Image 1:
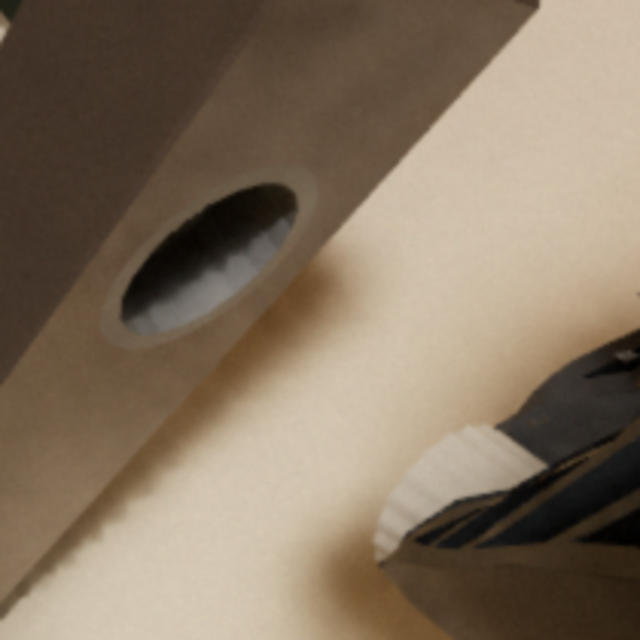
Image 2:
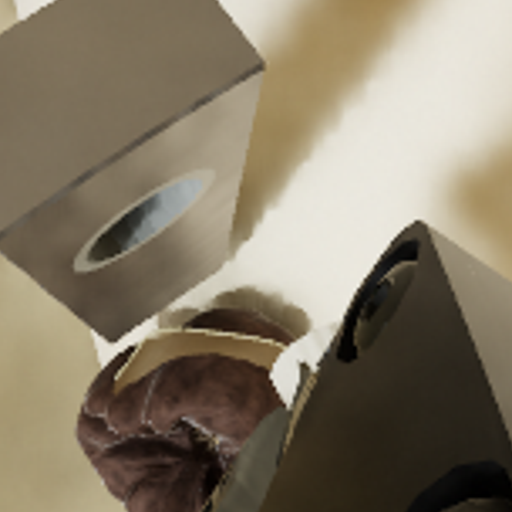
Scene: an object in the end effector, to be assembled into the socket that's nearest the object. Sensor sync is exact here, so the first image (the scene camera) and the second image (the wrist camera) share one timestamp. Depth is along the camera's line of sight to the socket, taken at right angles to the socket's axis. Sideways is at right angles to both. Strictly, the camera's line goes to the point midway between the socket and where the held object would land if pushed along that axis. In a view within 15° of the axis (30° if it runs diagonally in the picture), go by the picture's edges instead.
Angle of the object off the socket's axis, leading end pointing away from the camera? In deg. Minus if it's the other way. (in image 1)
21

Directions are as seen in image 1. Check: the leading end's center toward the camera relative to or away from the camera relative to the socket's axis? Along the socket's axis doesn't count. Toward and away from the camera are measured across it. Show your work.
Image 1: leading end at [439, 502], socket at [208, 263]
Image 2: leading end at [323, 353], socket at [144, 221]
Let g be the gap along the axis, d the offset away from image 1's camera, and s the offset to the right in image 1
s ≈ 3.8 mm
In image 1 it looks 29.0 mm out along the axis: 0.91 g + 0.42 d - 0.01 s = 29.0
In image 2 it looks 9.5 mm across the axis (right is positive): 0.84 d + 0.54 s = 9.5
Solving: g = 27.8 mm, d = 8.9 mm
Answer: Away

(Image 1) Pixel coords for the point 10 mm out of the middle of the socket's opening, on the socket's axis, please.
[271, 349]

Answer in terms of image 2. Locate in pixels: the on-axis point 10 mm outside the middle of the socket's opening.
[187, 282]

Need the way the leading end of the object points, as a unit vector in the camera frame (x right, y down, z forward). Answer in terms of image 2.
[-0.41, -0.82, 0.39]

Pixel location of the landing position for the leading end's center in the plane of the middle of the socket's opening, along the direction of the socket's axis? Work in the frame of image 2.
[204, 183]

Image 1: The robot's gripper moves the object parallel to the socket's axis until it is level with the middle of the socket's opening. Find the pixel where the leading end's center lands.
[265, 268]

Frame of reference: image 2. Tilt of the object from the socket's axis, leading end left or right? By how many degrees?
Right, 7 degrees

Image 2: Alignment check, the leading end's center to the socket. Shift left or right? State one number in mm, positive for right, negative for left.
-9.4

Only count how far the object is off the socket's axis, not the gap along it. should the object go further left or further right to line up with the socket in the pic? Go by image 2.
further left
